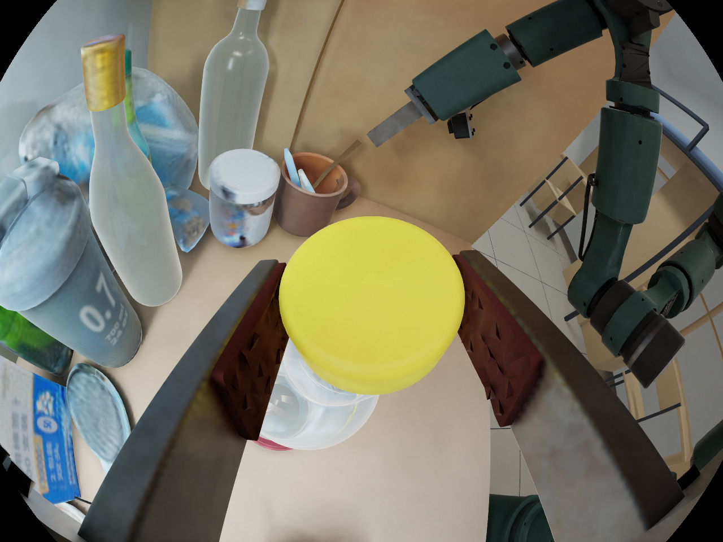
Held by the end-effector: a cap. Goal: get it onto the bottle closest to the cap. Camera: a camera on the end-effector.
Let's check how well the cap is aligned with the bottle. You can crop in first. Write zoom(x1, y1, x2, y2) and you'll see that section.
zoom(210, 200, 520, 510)
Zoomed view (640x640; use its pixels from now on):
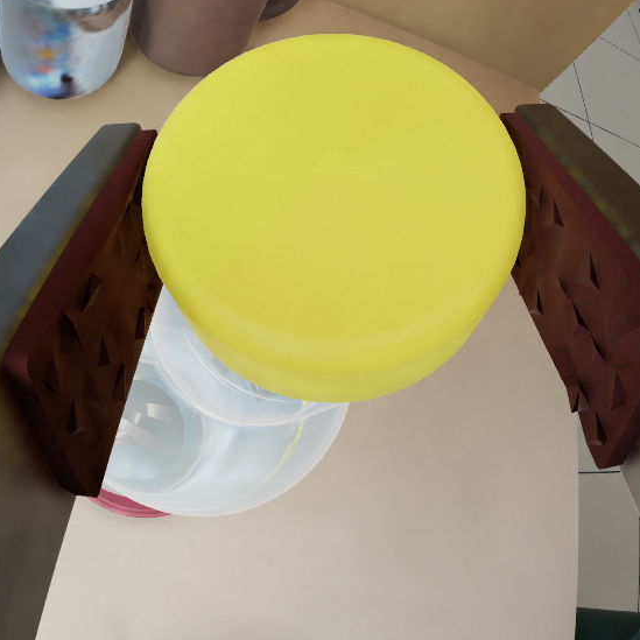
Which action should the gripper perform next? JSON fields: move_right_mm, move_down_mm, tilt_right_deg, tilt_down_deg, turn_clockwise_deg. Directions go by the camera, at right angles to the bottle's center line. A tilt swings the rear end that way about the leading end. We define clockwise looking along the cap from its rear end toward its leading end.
{"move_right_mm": 0.3, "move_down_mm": 0.7, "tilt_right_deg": 24, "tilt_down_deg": 0, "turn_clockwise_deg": 0}
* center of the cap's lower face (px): (333, 240)
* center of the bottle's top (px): (287, 291)
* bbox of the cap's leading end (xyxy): [172, 109, 494, 404]
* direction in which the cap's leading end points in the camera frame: [0.03, 0.56, 0.83]
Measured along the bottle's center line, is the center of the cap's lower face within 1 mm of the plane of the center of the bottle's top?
no
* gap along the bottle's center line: 17.4 mm
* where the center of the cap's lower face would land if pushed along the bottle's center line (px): (285, 286)
